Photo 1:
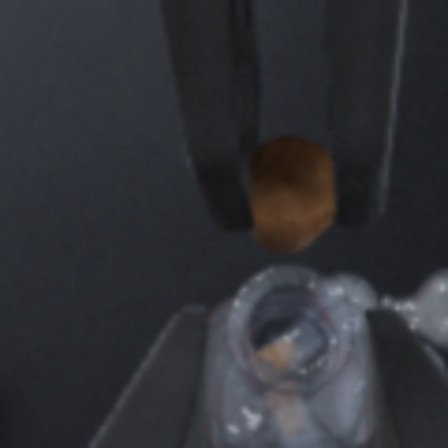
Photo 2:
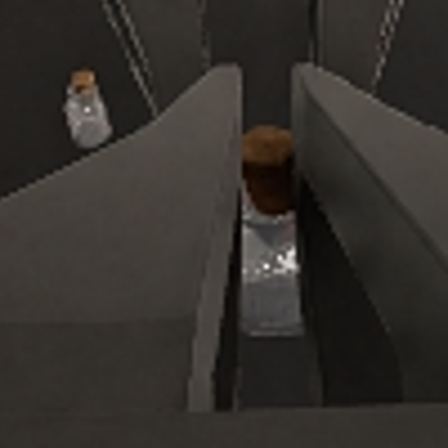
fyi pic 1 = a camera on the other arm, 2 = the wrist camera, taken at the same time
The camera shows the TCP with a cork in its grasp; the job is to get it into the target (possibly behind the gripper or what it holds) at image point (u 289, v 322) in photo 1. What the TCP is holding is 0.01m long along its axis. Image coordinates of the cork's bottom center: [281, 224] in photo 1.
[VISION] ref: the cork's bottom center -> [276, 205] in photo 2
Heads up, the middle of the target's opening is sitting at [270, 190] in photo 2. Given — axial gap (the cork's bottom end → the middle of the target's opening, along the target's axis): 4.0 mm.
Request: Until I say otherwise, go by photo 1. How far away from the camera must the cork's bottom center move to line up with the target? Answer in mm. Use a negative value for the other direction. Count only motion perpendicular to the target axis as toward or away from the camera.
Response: -6.5
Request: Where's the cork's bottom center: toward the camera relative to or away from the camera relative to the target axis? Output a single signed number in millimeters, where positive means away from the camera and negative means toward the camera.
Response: 6.5
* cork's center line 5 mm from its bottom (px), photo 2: [269, 175]
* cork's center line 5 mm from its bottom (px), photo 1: [288, 202]
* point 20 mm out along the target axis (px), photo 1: [290, 211]
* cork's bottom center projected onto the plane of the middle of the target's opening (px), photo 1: [281, 245]
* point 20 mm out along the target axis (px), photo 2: [264, 72]
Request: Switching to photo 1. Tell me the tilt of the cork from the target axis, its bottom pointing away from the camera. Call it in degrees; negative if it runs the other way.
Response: 4.5
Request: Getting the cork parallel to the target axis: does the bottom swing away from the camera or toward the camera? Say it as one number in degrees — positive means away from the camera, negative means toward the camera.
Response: -4.5
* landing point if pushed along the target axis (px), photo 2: [277, 227]
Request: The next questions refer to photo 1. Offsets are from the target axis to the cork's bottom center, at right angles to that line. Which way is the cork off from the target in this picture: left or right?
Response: left
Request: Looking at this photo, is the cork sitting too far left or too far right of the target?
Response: It's sitting too far left.
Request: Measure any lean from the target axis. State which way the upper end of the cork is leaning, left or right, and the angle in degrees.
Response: Right, 6.9 degrees
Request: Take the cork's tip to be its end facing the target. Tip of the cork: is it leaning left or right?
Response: Left.
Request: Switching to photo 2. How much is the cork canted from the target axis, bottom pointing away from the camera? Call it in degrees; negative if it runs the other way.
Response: -4.5
